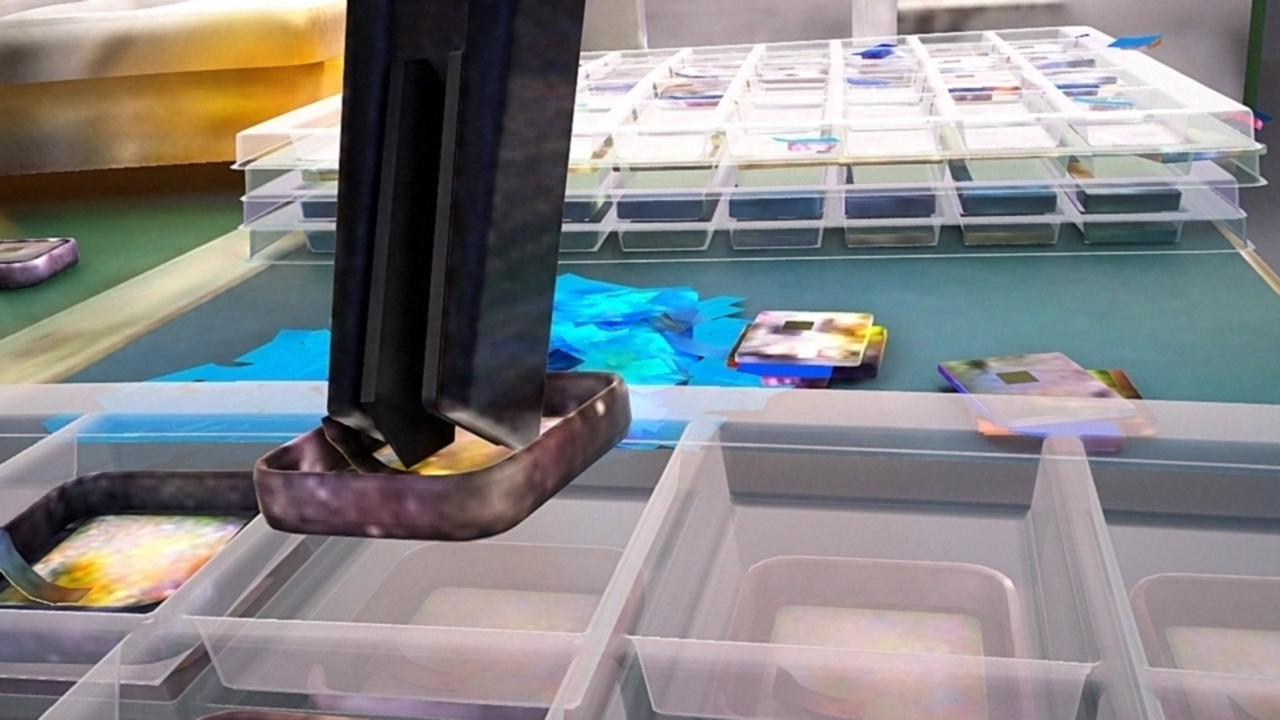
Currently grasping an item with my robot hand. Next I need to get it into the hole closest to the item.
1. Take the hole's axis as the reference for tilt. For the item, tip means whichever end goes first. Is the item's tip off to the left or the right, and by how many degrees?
The right, 4°
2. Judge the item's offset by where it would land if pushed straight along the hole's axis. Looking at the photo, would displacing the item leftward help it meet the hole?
No
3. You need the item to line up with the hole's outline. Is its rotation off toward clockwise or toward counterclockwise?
It's off toward clockwise.
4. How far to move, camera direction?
2.8 mm toward the camera.
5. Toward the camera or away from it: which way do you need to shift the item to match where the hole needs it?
Toward
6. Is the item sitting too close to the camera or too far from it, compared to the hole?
Too far
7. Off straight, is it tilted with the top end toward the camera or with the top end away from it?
Top away
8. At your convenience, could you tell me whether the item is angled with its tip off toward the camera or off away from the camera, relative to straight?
Toward
